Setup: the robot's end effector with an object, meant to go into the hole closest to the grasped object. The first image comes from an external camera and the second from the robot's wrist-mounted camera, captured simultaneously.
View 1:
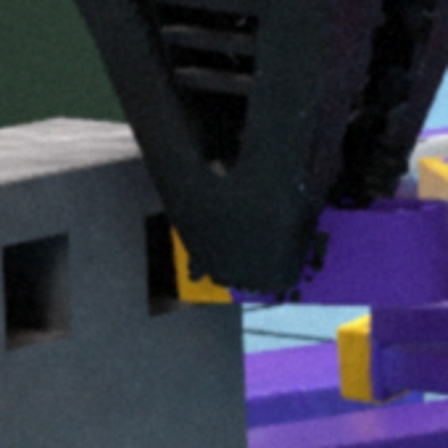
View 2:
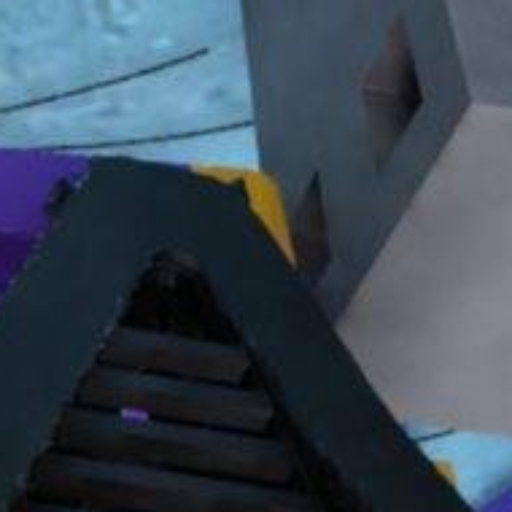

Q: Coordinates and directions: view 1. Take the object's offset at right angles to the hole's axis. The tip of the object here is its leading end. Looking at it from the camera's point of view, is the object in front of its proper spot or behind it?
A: front

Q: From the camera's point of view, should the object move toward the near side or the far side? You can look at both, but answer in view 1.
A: Toward the far side.

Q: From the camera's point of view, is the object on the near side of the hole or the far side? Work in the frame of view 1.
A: The near side.

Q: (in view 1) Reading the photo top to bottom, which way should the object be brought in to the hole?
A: Toward the bottom

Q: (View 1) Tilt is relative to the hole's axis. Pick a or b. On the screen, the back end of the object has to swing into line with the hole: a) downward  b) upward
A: a
